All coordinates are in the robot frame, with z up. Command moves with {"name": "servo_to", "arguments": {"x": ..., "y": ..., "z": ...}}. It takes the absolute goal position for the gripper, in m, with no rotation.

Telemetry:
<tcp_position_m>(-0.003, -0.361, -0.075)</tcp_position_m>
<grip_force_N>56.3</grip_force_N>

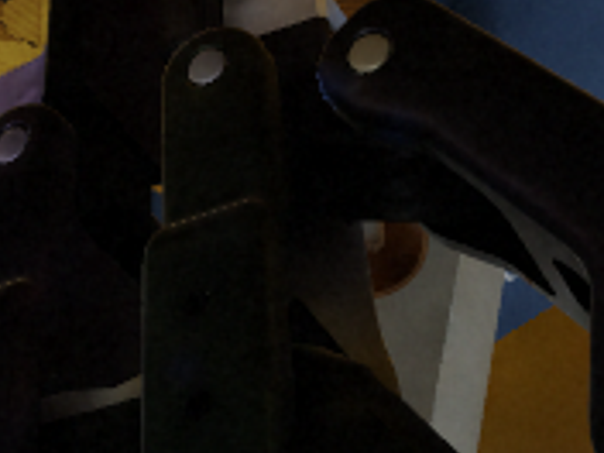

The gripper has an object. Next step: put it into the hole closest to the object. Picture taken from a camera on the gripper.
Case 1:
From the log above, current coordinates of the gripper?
(-0.003, -0.361, -0.075)
